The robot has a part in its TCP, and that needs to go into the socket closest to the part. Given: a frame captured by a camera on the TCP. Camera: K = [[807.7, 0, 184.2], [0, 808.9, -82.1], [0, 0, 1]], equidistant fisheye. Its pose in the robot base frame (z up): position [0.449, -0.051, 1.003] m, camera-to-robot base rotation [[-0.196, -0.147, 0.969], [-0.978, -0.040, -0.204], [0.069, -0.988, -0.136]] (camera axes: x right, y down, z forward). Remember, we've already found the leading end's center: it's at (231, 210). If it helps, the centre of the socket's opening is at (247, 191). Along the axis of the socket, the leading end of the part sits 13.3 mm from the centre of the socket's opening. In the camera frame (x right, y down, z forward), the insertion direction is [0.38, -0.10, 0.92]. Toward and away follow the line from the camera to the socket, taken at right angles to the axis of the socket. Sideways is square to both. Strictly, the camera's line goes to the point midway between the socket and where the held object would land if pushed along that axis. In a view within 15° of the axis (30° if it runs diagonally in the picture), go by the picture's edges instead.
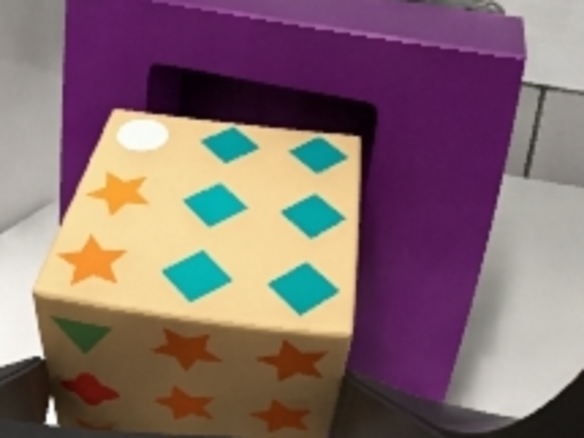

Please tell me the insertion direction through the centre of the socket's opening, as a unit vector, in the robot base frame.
[0.83, -0.55, 0.00]

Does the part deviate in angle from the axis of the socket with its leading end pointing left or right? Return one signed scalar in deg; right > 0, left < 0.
-18

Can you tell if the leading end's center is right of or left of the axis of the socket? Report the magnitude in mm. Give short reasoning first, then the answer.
Leading end at (231, 210), socket at (247, 191)
Gap along the axis ≈ 13.3 mm
Pushed straight in, it lands at (247, 189)
Its miss has a component of 1.4 px left
Scale that way ≈ 3.8 px/mm
Offset = 1.4 / 3.8 = 0.4 mm
Answer: 0.4 mm left

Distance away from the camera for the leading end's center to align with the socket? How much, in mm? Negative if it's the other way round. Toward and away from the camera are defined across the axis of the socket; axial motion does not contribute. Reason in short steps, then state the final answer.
Leading end at (231, 210), socket at (247, 191)
Gap along the axis ≈ 13.3 mm
Pushed straight in, it lands at (247, 189)
Its miss has a component of 1.4 px towards the camera
Scale that way ≈ 3.29 px/mm
Offset = 1.4 / 3.29 = 0.4 mm
Answer: 0.4

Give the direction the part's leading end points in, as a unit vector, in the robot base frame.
[0.90, -0.35, 0.27]

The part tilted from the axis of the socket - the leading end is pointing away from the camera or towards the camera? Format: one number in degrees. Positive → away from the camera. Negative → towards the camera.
-9

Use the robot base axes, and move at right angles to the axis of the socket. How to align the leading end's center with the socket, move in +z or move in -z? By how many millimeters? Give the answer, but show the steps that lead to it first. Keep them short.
Move right ≈ 0.4 mm, along [-0.49, -0.74, -0.47]
Move away from the camera ≈ 0.4 mm, along [0.26, 0.39, -0.88]
z: 0.4 × -0.47 + 0.4 × -0.88 = -0.5 mm
Answer: 0.5 mm -z

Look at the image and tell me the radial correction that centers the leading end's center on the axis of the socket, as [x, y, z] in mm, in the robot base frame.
[-0.1, -0.1, -0.6]

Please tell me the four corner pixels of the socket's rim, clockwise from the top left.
(148, 60), (380, 103), (344, 312), (136, 258)

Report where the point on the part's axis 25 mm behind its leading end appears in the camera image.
(214, 284)

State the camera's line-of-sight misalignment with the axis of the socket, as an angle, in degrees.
31

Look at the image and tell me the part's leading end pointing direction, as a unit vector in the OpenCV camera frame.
[0.19, -0.38, 0.90]

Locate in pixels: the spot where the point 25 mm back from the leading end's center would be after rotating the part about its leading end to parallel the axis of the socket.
(193, 257)
